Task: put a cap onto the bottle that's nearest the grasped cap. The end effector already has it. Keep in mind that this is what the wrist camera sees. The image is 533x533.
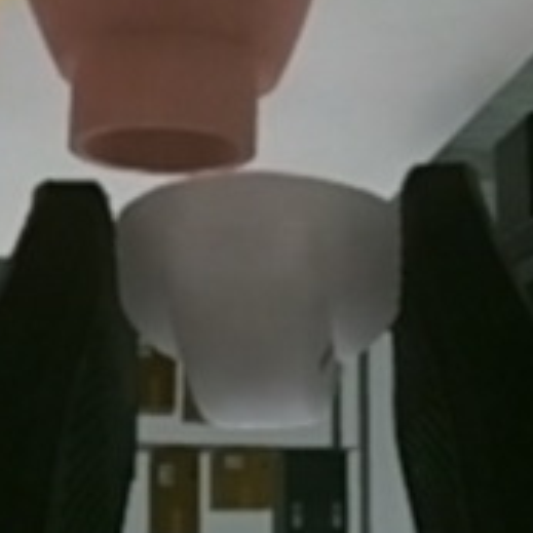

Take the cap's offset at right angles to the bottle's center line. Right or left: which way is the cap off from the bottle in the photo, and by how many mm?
Right, 9.8 mm
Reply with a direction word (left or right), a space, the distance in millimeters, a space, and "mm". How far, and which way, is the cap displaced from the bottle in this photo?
right 9.8 mm
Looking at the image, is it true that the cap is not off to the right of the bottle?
No
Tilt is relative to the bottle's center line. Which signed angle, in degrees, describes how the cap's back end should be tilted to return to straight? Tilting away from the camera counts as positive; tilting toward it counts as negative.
+8.7°
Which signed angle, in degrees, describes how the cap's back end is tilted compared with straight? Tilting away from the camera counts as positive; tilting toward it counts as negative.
-8.7°
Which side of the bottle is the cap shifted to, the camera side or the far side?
The camera side, 3.1 mm.
